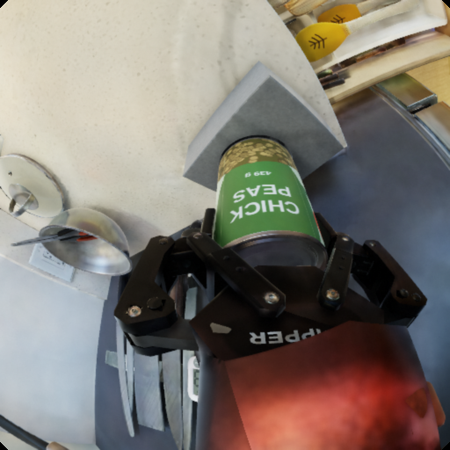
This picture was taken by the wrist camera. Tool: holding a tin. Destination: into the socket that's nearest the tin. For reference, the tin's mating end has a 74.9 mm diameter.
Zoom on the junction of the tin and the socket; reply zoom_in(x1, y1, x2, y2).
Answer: zoom_in(120, 50, 380, 310)
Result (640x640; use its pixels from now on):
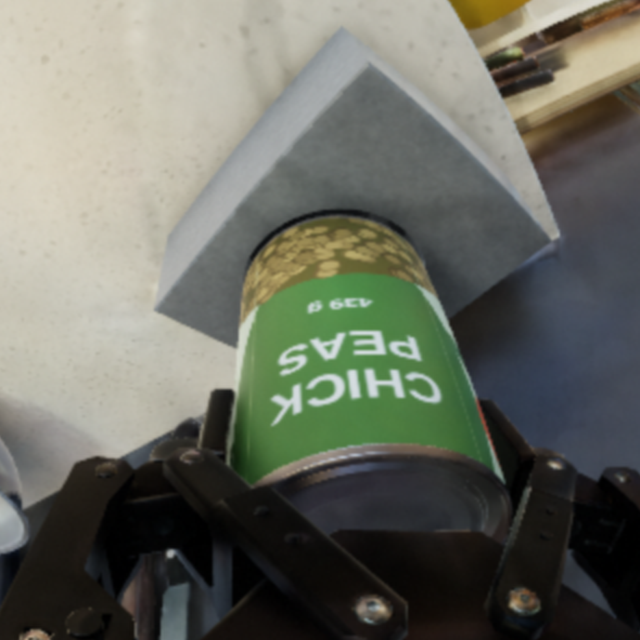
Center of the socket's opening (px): [335, 287]
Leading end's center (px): [336, 298]
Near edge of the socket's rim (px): [320, 210]
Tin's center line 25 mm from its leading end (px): [342, 336]
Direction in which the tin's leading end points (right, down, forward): [0.02, -0.74, 0.67]
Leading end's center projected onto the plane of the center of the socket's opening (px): [334, 286]
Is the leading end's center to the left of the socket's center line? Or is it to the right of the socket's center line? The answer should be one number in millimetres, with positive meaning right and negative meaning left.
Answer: 0
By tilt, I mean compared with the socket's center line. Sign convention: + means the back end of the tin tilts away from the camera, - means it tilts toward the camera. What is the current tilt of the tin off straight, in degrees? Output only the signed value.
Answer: -7.6
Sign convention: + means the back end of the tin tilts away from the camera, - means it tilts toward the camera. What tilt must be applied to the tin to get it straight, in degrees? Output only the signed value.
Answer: +7.6
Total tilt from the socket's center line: 7.7 degrees
